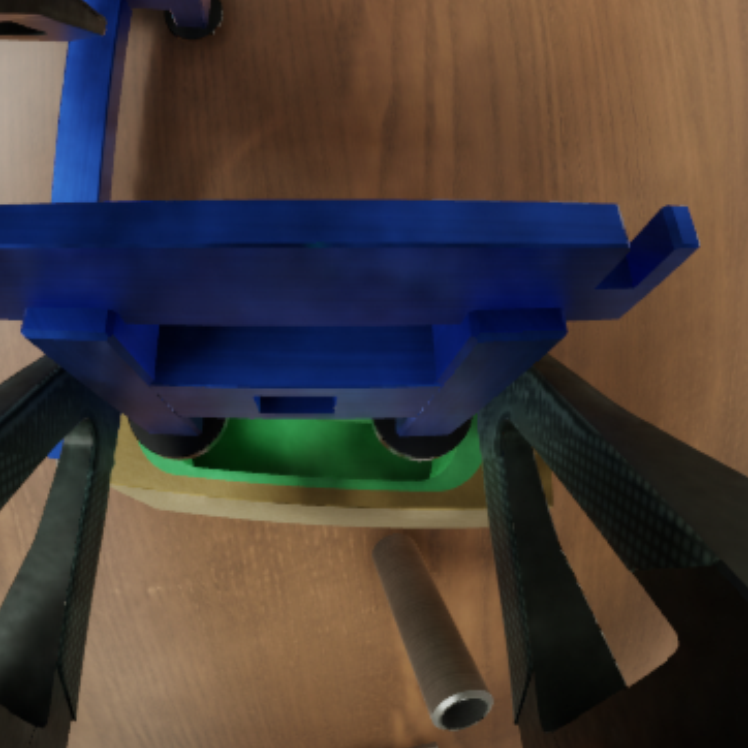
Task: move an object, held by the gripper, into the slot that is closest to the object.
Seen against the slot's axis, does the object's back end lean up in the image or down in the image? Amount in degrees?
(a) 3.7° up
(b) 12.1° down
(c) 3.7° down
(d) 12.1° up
c

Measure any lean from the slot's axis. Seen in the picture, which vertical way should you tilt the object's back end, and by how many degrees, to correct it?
Up, 3.7°

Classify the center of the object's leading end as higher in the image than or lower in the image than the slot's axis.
lower

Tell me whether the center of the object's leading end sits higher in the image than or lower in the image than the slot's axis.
lower
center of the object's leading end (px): (299,413)

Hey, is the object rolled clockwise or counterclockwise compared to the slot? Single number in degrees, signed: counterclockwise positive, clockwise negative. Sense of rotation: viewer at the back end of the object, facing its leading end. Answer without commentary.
3.7

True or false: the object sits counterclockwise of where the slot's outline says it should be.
True.

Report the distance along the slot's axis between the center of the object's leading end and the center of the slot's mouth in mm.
Can't tell exactly from nearly end-on: roughly 21 to 37 mm. A look from the side would help.
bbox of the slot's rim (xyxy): [163, 377, 458, 480]

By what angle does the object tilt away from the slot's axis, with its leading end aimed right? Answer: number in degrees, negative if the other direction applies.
-0.7
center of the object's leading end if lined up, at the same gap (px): (308,400)
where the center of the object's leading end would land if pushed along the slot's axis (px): (302,440)
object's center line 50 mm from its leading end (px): (294,335)
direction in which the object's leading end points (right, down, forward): [0.02, 0.46, 0.89]
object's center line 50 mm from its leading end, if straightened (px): (289,313)
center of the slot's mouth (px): (310,429)
